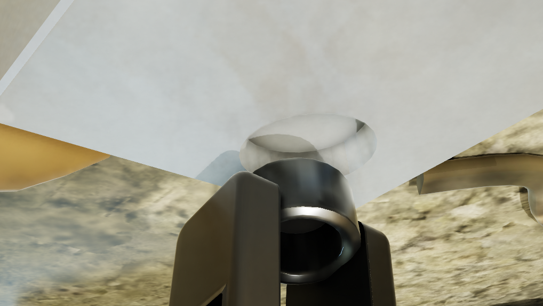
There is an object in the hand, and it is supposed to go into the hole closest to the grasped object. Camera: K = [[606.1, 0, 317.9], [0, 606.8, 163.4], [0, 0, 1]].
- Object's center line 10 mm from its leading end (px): [300, 241]
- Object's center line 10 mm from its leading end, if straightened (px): [302, 251]
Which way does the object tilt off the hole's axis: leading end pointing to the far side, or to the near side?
Far side
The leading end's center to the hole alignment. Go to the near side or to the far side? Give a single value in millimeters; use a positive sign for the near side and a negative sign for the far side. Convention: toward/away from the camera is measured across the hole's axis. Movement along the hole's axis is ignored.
5.8
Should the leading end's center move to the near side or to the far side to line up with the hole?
Near side
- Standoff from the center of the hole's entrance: 5.5 mm
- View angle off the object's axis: 46°
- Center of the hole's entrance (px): [309, 152]
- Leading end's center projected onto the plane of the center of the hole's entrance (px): [292, 170]
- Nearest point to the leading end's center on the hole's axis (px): [313, 180]
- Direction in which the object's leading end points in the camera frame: [-0.10, -0.68, 0.73]
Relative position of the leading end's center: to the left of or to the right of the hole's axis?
Left
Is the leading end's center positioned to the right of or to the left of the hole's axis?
Left
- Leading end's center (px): [295, 197]
